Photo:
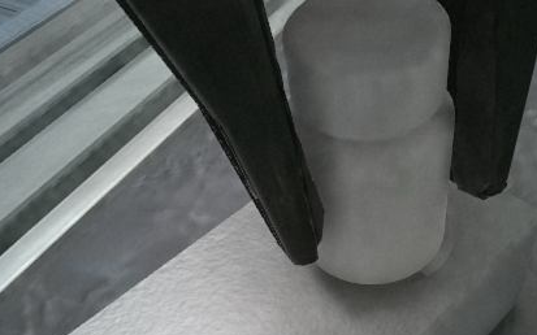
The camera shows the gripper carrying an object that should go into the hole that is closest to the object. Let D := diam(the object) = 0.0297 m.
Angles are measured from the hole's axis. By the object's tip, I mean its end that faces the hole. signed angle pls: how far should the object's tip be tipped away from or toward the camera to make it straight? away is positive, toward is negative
-5.8°
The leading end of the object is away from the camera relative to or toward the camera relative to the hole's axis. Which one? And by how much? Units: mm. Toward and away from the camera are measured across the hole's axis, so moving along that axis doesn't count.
Toward, 2.6 mm
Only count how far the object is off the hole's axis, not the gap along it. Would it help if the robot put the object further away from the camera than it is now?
Yes
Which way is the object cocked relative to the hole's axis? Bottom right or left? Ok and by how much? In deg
Right, 3.0°
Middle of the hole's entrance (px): [378, 230]
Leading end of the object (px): [372, 232]
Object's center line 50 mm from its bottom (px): [365, 29]
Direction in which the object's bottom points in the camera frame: [0.09, 0.60, 0.80]
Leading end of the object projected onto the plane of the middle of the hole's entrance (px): [372, 238]
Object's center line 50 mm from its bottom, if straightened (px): [383, 11]
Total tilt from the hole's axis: 6.5°
